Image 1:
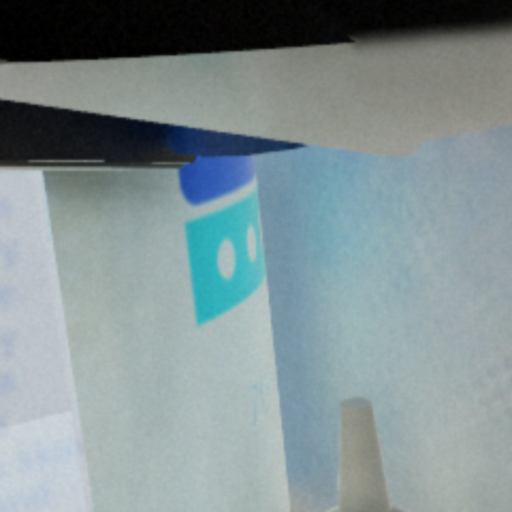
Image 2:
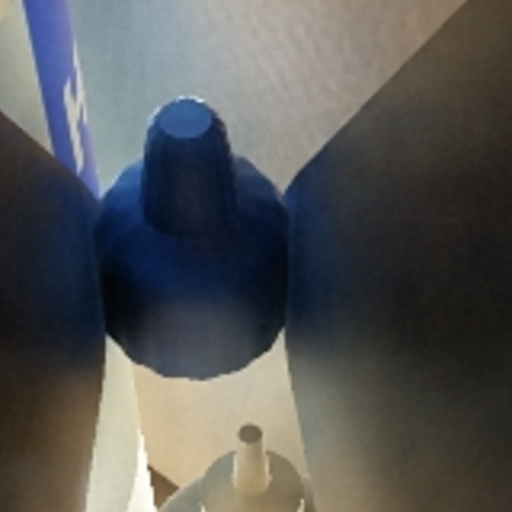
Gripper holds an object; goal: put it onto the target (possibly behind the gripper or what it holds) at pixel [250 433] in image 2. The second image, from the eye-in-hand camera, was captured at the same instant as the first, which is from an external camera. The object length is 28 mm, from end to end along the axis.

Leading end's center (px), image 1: (272, 123)
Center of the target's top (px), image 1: (355, 402)
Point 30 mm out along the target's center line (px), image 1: (328, 78)
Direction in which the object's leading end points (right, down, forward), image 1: [0.19, 0.90, 0.38]
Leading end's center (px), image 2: (195, 295)
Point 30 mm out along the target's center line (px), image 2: (245, 269)
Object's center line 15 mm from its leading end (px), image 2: (190, 210)
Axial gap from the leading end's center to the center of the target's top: 26.7 mm
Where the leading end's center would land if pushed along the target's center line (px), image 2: (207, 437)
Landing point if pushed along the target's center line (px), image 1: (299, 402)

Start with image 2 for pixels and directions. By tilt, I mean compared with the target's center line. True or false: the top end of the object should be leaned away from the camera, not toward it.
True

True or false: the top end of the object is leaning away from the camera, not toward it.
False

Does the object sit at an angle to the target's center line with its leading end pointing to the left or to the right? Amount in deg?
1° left

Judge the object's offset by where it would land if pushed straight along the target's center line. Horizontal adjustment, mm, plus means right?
5.3 mm

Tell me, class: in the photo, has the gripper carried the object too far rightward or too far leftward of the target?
It has carried it too far leftward.
